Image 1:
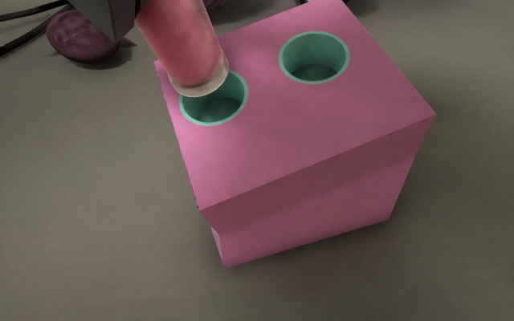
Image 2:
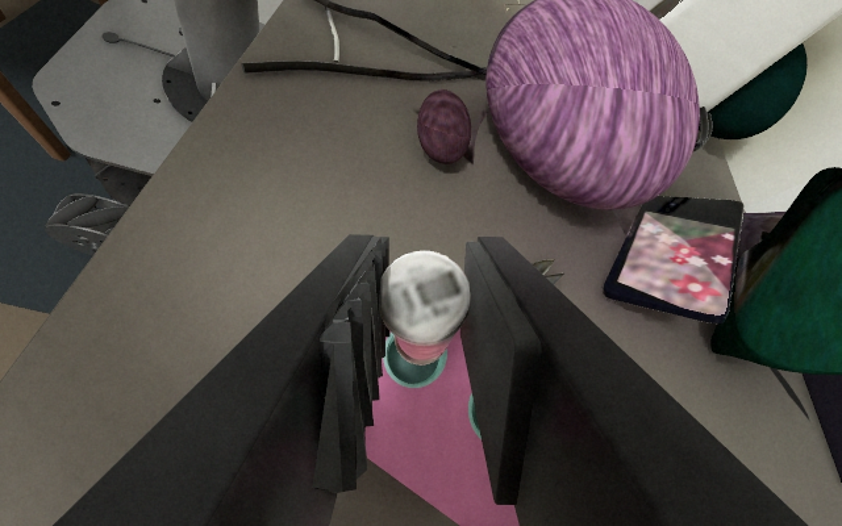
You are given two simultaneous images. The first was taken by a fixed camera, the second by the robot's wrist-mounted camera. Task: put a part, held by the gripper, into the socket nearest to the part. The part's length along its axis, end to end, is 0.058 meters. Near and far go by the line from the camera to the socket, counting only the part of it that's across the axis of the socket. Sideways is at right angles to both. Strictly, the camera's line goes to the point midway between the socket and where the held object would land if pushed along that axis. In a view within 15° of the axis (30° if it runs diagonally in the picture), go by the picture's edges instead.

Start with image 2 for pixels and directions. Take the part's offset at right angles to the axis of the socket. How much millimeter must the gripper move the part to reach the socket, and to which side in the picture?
2 mm to the left
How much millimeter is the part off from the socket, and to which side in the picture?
2 mm to the right
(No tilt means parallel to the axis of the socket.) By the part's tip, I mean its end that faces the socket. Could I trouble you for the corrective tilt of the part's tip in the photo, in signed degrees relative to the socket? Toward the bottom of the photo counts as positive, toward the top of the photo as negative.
-2°
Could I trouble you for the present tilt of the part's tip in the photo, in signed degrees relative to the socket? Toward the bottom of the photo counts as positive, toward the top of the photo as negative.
+2°
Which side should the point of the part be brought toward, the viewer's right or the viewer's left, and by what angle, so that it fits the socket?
The viewer's left, 3°
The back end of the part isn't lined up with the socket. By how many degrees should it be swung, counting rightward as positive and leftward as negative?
+3°
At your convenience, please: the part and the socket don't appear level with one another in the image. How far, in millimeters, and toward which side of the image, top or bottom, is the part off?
Toward the top, 6 mm
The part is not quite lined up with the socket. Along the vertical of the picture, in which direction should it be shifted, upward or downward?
Downward
